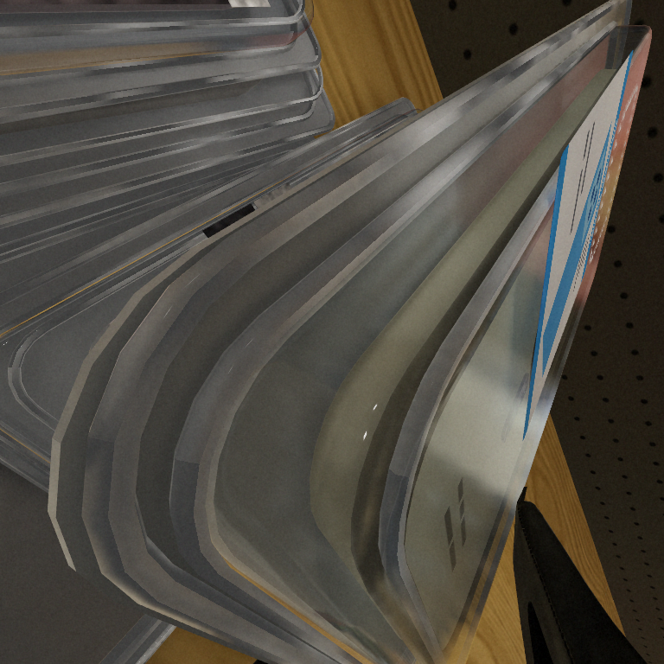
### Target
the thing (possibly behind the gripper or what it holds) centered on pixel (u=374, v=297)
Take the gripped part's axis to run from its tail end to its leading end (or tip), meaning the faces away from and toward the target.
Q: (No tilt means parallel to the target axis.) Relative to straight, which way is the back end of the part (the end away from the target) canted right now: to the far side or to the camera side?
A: Far side
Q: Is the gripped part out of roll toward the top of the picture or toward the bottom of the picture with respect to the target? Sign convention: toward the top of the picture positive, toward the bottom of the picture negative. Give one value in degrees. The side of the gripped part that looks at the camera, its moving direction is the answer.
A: -0.6
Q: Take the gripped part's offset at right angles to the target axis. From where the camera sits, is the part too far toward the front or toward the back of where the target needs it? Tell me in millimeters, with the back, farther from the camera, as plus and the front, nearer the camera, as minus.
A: +8.0 mm
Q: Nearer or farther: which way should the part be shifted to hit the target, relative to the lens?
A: Nearer
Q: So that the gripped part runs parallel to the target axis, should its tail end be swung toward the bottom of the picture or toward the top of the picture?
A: Up
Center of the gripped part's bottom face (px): (538, 256)
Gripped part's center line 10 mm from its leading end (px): (573, 262)
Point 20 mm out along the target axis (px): (416, 290)
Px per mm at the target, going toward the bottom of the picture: 2.8
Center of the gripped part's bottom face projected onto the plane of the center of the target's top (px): (386, 283)
